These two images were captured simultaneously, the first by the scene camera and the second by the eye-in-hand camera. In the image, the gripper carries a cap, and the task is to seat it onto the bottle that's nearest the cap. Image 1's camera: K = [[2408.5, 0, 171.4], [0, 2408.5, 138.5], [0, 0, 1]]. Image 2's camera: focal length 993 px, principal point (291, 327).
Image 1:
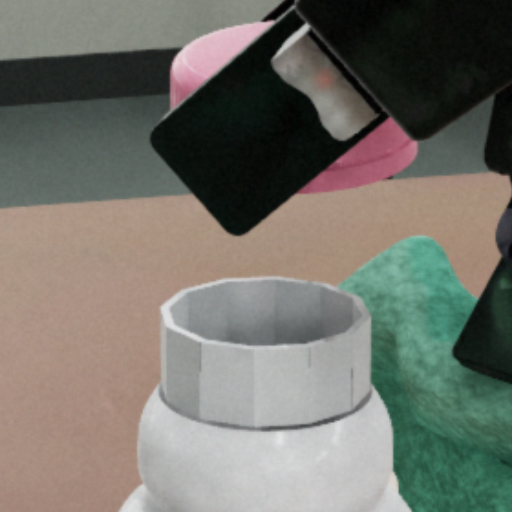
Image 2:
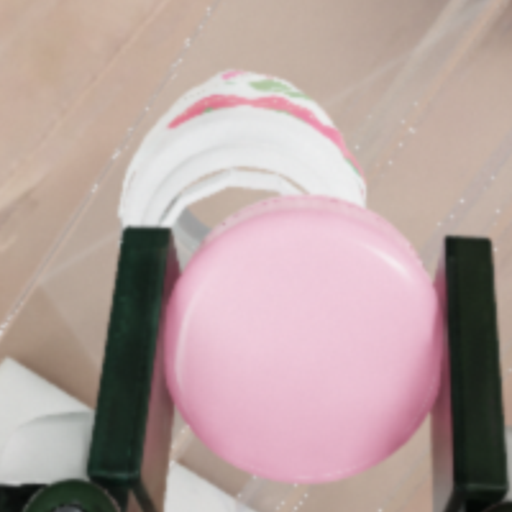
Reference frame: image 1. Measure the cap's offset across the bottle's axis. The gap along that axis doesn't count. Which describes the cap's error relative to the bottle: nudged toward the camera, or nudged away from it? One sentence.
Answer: It's nudged away from the camera.
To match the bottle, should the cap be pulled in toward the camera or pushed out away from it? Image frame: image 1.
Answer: Pulled in
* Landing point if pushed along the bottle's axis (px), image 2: (296, 288)
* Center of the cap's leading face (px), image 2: (305, 325)
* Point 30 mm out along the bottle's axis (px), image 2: (244, 317)
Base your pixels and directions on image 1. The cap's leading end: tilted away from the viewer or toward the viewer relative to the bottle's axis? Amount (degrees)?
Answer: 4° away
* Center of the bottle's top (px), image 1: (265, 311)
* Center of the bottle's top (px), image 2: (244, 275)
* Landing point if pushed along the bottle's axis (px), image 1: (293, 294)
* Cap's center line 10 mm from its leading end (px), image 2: (303, 343)
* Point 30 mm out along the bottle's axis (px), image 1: (265, 135)
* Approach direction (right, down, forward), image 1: [0.01, 0.96, 0.28]
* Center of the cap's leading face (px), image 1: (294, 148)
